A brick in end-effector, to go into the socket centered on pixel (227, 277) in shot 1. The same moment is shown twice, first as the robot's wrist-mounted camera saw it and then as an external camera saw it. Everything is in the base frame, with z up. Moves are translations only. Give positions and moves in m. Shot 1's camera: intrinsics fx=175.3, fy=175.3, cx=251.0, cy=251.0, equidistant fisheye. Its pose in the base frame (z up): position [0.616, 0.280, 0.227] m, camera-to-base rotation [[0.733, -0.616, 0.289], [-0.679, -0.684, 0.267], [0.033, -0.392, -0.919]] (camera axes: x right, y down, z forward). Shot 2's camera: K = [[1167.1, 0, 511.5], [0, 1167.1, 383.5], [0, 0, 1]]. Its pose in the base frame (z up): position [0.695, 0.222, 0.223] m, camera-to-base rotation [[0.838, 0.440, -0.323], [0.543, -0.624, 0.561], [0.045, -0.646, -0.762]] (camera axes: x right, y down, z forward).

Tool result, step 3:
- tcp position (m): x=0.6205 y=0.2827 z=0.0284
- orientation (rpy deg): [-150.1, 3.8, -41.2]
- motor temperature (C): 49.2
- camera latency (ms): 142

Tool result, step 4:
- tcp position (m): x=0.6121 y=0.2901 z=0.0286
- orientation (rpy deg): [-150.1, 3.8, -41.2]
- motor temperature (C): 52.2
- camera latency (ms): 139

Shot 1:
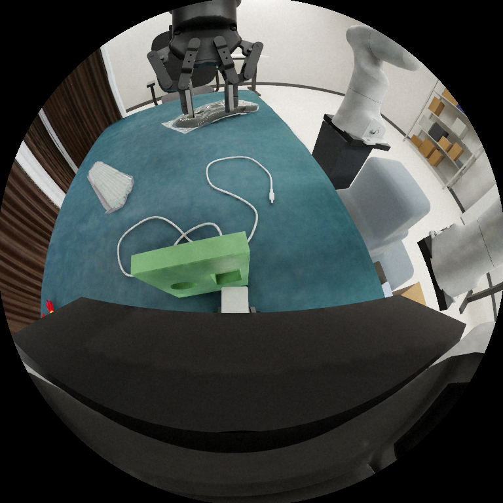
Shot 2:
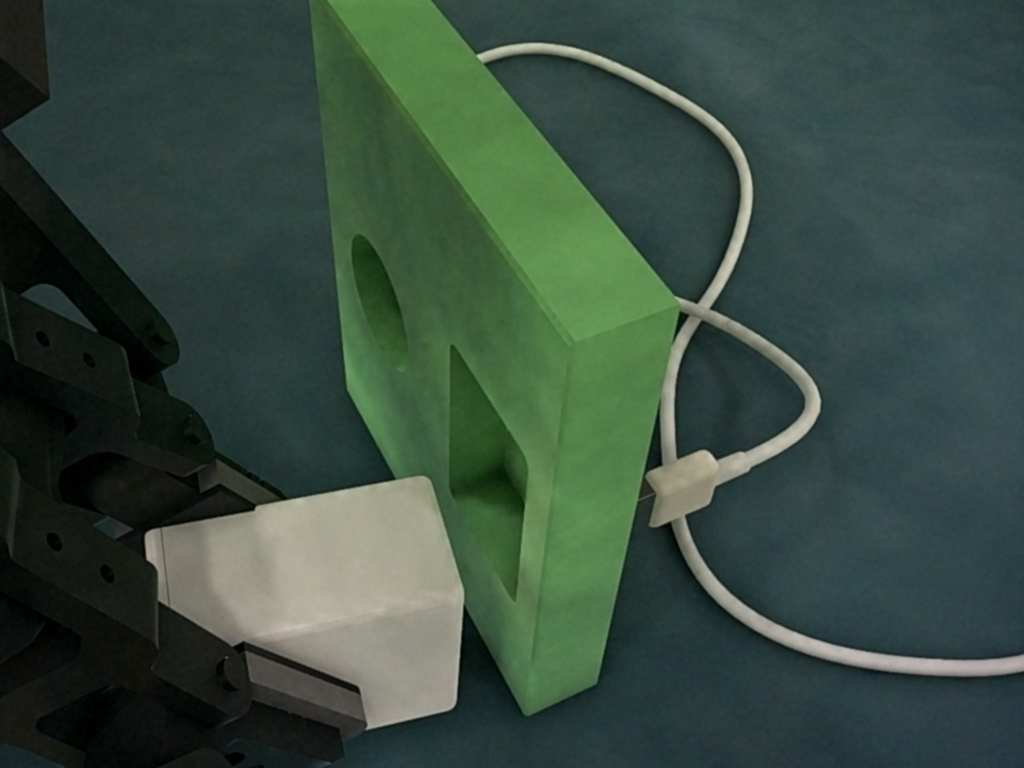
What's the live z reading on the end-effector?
0.0286
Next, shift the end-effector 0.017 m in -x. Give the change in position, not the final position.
x=-0.0170 y=0.0000 z=0.0000
